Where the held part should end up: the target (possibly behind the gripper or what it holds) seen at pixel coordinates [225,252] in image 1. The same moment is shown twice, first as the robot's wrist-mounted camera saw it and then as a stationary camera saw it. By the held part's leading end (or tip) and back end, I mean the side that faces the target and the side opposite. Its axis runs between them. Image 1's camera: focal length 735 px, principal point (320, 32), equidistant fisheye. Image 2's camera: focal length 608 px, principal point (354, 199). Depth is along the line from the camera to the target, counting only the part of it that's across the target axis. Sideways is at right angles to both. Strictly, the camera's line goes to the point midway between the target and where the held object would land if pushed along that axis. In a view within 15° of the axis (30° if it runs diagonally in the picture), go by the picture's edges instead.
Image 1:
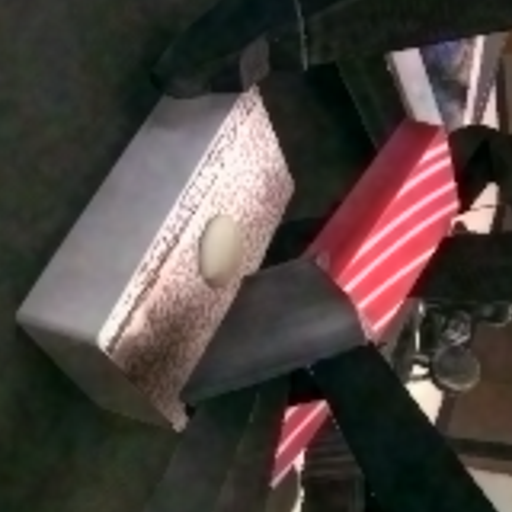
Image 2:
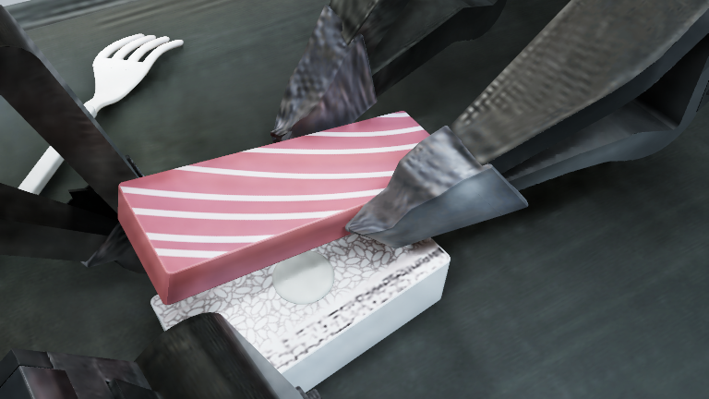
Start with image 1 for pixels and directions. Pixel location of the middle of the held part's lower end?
(325, 287)
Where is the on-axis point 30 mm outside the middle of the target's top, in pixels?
(364, 269)
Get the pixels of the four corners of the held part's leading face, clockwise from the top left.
(404, 115), (424, 196), (233, 471), (180, 409)
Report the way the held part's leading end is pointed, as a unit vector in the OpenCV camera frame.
[-0.81, -0.10, 0.58]
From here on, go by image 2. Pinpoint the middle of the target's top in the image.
(303, 273)
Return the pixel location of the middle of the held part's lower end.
(300, 205)
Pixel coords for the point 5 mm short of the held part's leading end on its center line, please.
(303, 190)
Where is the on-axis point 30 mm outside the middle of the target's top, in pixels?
(295, 198)
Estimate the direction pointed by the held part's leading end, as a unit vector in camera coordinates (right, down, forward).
[-0.22, 0.70, 0.68]
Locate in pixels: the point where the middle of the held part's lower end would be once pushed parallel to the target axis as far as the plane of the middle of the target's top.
(305, 258)
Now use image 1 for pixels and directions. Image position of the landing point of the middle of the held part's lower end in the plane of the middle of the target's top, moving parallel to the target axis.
(226, 273)
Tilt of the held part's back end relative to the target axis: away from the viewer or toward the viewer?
Toward
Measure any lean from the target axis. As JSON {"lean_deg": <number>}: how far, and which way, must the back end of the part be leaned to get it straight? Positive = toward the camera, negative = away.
{"lean_deg": -9}
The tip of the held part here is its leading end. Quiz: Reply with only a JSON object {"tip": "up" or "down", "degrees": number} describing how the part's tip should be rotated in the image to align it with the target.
{"tip": "down", "degrees": 11}
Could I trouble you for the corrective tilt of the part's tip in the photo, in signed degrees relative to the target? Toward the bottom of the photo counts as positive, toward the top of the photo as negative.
+11°
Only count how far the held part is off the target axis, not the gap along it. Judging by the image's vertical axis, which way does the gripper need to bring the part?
Up
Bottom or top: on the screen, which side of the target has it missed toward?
bottom
